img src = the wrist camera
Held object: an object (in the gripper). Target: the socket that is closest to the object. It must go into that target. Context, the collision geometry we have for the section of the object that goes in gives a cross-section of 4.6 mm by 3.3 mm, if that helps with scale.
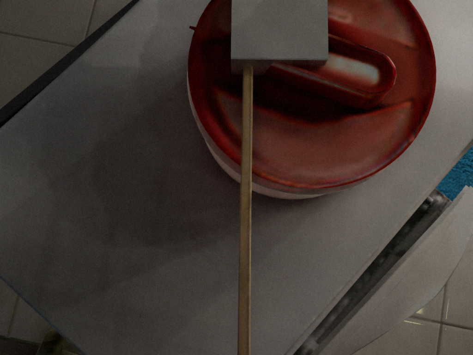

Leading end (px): (247, 68)
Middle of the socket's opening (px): (247, 71)
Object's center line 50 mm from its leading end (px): (246, 172)
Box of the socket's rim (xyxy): [240, 69, 253, 73]
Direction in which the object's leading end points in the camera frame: [0.02, -0.96, 0.26]
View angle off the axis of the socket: 68°
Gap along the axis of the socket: 1.2 mm
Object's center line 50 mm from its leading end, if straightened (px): (246, 175)
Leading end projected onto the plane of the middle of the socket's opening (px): (247, 65)
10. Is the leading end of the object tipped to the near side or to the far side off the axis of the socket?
Far side
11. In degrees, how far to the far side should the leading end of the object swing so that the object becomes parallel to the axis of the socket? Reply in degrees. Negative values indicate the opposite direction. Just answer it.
-8
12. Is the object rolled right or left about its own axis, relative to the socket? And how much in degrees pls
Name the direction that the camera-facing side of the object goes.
Unclear from this view: somewhere between 22° left and 25° right. I'd look again from closer, or from another side.
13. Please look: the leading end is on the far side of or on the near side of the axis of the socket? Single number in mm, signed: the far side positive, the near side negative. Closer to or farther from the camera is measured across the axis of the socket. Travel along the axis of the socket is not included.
-6.3
